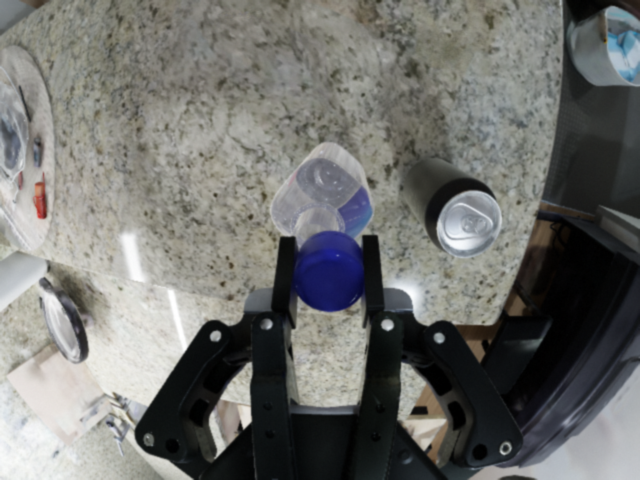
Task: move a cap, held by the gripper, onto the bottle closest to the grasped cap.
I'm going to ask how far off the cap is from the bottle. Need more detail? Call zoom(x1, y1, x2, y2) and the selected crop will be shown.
zoom(260, 180, 400, 320)
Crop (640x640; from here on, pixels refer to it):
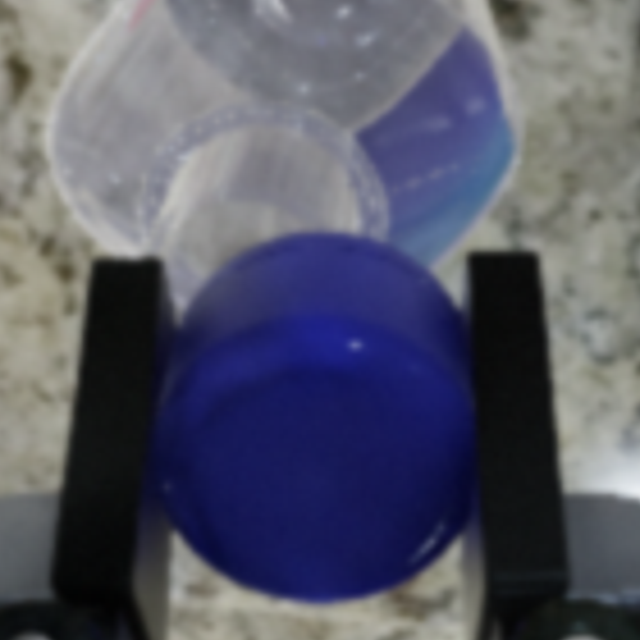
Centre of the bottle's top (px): [245, 287]
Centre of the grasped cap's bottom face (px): [323, 369]
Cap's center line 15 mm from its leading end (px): [318, 443]
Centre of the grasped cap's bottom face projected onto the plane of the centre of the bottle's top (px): [331, 293]
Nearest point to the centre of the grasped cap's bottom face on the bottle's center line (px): [227, 362]
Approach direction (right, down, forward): [0.08, -0.42, 0.90]
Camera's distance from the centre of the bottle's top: 15.6 cm
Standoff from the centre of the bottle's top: 18 mm
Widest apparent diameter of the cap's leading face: 298 px
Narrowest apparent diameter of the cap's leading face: 264 px
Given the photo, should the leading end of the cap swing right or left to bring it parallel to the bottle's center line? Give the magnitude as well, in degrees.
Right, 1°
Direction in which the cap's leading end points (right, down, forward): [0.06, -0.40, 0.92]
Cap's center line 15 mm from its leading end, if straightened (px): [315, 446]
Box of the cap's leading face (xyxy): [175, 230, 473, 495]
